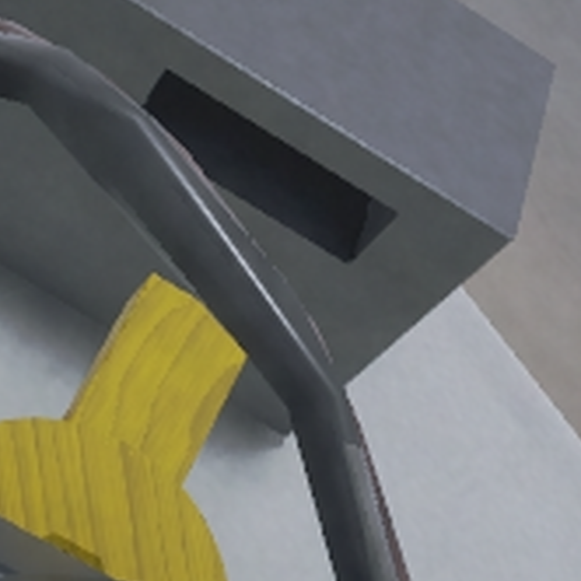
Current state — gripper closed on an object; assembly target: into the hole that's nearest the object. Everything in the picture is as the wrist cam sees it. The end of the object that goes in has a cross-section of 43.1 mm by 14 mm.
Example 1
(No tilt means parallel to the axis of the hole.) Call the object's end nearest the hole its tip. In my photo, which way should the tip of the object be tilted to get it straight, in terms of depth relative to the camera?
Away from the camera
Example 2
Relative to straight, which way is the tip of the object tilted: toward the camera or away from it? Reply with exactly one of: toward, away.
toward
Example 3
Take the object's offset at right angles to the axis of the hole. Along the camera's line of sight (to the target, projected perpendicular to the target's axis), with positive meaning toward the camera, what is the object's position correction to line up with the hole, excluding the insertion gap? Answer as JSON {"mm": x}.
{"mm": 2.3}
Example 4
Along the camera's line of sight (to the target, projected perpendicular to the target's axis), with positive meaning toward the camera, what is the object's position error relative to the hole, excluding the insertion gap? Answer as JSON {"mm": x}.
{"mm": -2.3}
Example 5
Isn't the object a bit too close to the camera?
No
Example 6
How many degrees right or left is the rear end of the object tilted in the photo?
3° left.
